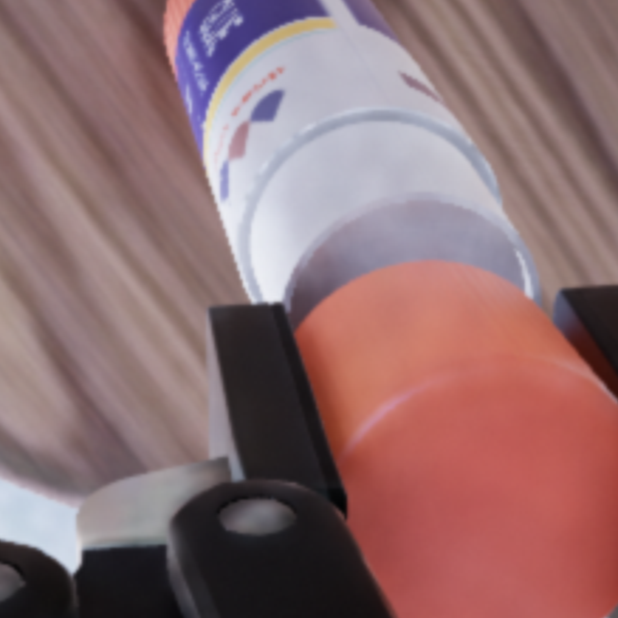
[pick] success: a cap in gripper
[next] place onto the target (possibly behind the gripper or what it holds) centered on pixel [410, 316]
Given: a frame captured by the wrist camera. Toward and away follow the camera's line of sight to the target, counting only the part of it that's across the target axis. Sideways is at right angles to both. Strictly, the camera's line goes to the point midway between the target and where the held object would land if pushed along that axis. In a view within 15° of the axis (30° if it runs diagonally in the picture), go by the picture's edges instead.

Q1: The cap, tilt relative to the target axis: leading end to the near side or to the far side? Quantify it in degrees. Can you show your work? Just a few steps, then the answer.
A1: Leading end at (419, 405)
20 mm back along its center line: (472, 496)
If it were straight, that would be at (472, 519)
The difference has a component of 20.0 px to the near side
At about 10.71 px/mm, that's 20.0 / 10.71 = 1.9 mm
Its back end leans asin(1.9 / 20) = 5° that way, so its leading end points to the far side
Final answer: Far side, 5 degrees
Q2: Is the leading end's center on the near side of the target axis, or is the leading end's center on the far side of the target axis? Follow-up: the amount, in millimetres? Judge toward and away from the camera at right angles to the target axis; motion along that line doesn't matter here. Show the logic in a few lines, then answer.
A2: Leading end at (419, 405), target at (410, 316)
Gap along the axis ≈ 6.2 mm
Pushed straight on, it lands at (404, 374)
Its miss has a component of 50.5 px to the far side
Scale that way ≈ 9.74 px/mm
Offset = 50.5 / 9.74 = 5.2 mm
Final answer: Far side, 5.2 mm
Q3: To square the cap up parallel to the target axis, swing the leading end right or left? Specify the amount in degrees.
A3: Right, 2 degrees
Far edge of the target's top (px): (460, 419)
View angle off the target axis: 27 degrees
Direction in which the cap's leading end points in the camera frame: [-0.05, -0.35, 0.93]
